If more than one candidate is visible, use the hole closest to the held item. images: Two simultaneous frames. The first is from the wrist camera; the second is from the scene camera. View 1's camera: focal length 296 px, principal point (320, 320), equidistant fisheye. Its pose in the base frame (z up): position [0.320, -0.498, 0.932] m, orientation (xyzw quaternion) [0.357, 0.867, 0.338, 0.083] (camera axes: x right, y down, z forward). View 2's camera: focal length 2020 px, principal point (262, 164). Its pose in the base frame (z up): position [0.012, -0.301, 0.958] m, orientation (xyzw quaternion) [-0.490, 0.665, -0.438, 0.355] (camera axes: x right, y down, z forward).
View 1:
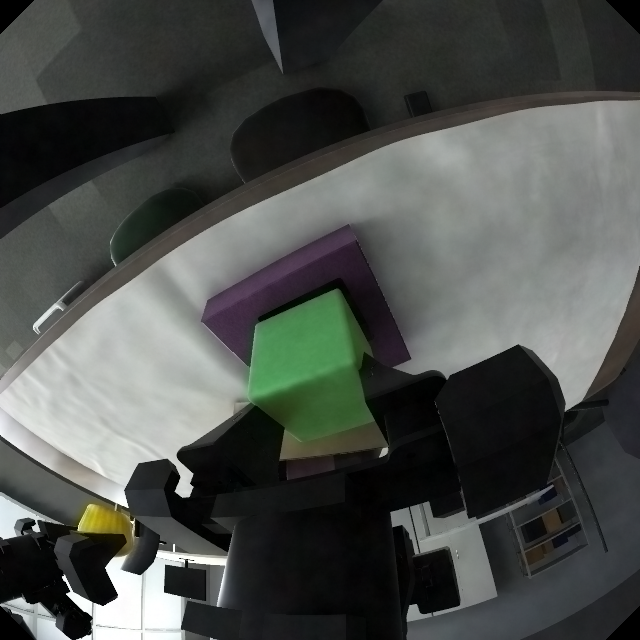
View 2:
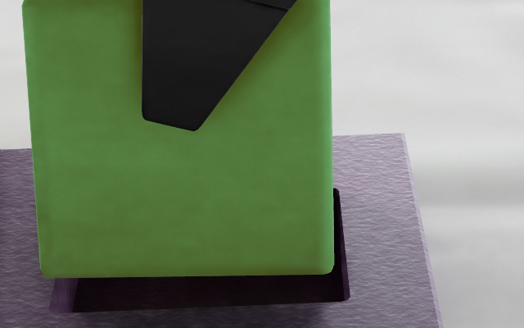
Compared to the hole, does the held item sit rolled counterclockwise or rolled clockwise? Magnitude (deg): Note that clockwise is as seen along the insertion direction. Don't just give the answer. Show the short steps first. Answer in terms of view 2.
Across its leading end, its midline runs from (58, 226) to (332, 222)
Matched to the hole, that would run from (58, 227) to (332, 220)
So it's rolled about 2° clockwise
Final answer: clockwise, 2 deg
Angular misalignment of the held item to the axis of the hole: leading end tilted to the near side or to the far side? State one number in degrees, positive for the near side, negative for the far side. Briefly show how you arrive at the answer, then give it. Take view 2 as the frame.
If it were straight, the held item would be seen about 67° from end-on
It's seen about 68° from end-on
Its tail end leans 68 - 67 = 1° to the far side, so its leading end points to the near side
Final answer: 1
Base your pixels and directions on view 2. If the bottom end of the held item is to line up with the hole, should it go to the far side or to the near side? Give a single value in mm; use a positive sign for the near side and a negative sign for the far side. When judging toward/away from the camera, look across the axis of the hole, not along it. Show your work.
View 2: leading end at (195, 224), hole at (202, 246)
View 1: leading end at (315, 336), hole at (319, 328)
Let g be the gap along the axis, d the offset away from view 2's camera, and s the offset to the right in view 2
s ≈ -1.3 mm
In view 2 it looks 4.9 mm out along the axis: 0.92 g + 0.4 d = 4.9
In view 1 it looks -2.9 mm across the axis (right is positive): -0.91 d - 0.41 s = -2.9
Solving: g = 3.7 mm, d = 3.8 mm
Final answer: 3.8
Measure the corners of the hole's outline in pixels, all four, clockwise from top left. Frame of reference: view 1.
(256, 318), (340, 276), (375, 338), (302, 369)
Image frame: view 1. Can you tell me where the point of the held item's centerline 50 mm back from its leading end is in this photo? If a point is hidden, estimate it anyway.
(321, 396)
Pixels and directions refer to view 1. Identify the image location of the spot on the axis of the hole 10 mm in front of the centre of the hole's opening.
(320, 339)
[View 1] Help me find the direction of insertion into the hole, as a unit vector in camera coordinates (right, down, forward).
[-0.10, -0.65, 0.76]
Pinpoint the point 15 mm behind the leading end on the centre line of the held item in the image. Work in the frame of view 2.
(192, 159)
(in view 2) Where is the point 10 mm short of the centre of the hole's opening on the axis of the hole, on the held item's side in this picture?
(200, 203)
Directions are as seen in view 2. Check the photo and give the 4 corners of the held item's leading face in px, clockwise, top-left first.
(74, 177), (331, 173), (333, 277), (40, 281)
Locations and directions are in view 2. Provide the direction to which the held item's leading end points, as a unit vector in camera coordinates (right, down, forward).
[0.03, 0.94, 0.35]
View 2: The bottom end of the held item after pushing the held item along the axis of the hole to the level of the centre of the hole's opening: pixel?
(196, 239)
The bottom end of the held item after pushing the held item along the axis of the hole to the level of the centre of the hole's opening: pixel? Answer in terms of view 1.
(315, 332)
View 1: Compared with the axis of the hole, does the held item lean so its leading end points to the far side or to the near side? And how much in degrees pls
far side, 1 deg
